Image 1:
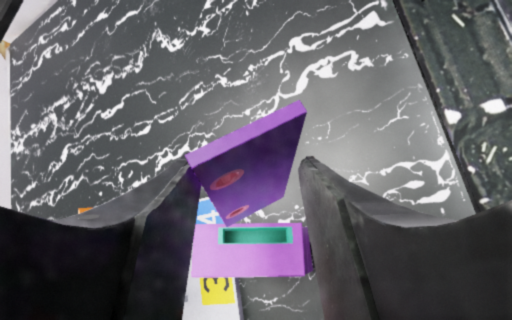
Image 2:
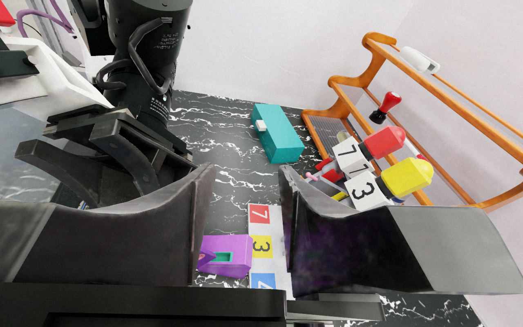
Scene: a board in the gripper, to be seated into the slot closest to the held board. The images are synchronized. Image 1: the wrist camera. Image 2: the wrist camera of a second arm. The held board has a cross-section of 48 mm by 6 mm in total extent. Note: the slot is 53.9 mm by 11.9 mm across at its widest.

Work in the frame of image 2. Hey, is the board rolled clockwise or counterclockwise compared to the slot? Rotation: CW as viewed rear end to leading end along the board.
Counterclockwise
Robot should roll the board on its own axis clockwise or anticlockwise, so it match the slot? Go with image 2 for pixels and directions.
clockwise
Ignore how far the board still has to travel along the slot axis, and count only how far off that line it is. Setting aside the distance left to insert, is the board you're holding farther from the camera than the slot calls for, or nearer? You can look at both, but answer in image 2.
Nearer
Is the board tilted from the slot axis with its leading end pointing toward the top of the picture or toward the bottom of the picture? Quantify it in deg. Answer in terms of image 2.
0°
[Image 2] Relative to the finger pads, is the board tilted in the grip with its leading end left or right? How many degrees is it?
Unclear from this view: probably between 56° left and 8° right. I'd look again from closer, or from another side.
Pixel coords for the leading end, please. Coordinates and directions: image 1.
(253, 208)
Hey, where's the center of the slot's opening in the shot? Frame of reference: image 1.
(255, 235)
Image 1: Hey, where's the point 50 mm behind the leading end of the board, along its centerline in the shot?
(252, 190)
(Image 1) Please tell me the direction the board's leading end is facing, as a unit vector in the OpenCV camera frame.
[0.01, 0.36, 0.93]
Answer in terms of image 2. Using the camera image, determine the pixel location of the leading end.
(200, 264)
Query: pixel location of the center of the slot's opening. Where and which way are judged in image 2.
(213, 256)
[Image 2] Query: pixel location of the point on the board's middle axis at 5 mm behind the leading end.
(198, 263)
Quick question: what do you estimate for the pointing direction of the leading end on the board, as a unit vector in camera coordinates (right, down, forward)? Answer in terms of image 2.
[0.26, 0.54, 0.80]
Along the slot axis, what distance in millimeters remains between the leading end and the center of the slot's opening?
Hard to tell from this far: roughly 11 to 47 mm. A closer look would settle it.
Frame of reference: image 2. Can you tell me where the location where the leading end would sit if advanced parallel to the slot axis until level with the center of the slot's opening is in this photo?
(212, 267)
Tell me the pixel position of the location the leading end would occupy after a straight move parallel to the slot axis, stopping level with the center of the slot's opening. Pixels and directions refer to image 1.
(254, 217)
